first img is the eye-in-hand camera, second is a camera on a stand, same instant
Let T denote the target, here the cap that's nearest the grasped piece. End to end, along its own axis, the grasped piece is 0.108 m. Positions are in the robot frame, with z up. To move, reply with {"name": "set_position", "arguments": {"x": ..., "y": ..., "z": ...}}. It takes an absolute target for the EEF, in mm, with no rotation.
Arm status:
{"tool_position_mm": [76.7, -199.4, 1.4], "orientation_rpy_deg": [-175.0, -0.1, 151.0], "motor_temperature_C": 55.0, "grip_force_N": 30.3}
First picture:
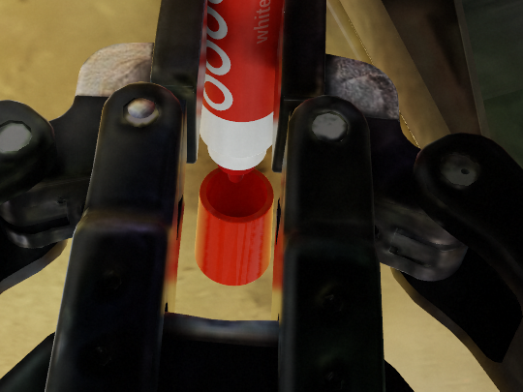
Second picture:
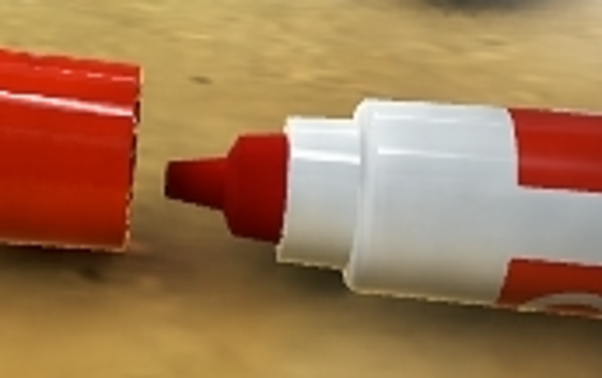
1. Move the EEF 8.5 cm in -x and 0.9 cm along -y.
{"name": "set_position", "arguments": {"x": -8.3, "y": -208.4, "z": 1.4}}
